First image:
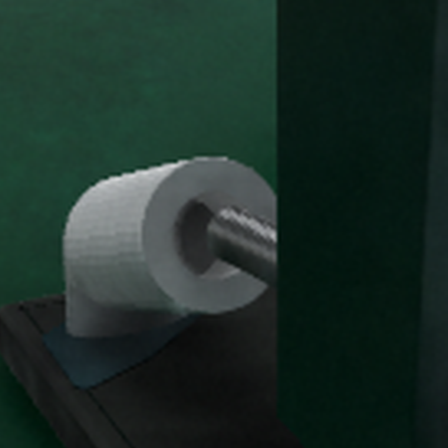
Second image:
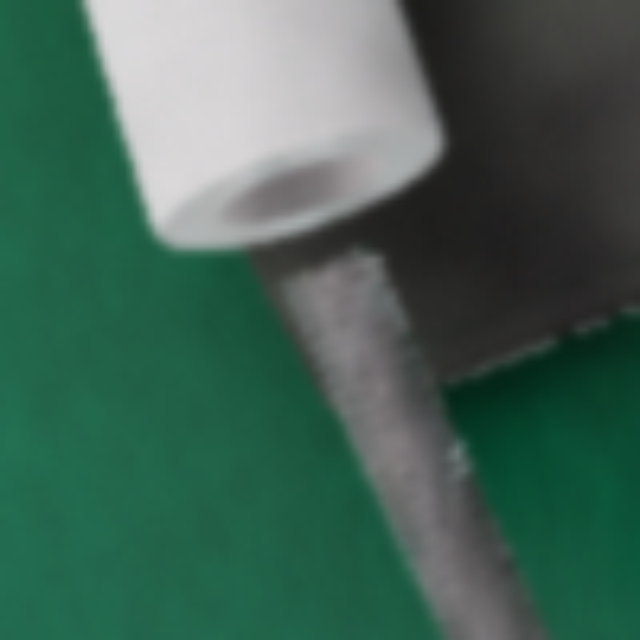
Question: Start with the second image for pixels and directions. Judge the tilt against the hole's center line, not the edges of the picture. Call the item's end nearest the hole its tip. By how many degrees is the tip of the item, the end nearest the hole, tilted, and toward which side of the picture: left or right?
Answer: 5.3° to the left
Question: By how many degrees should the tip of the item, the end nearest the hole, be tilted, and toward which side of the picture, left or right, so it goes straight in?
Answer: 5.3° to the right
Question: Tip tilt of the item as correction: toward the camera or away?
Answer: As correction, the tip should be tilted 13.9° away from the camera.
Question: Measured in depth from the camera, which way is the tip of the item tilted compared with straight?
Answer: Toward the camera
